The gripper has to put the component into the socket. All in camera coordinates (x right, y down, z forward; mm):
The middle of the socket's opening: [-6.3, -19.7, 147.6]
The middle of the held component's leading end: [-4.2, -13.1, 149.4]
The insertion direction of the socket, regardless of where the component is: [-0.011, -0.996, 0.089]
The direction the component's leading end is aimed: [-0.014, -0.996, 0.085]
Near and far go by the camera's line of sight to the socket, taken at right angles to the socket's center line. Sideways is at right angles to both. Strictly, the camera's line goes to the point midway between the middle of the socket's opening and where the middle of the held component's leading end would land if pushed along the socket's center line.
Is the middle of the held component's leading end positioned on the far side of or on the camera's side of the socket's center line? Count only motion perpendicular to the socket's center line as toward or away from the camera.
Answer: far side
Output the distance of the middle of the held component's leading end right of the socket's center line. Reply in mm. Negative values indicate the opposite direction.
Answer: 2.1
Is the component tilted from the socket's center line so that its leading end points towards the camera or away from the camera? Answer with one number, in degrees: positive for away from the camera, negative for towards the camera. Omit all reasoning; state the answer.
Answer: 0
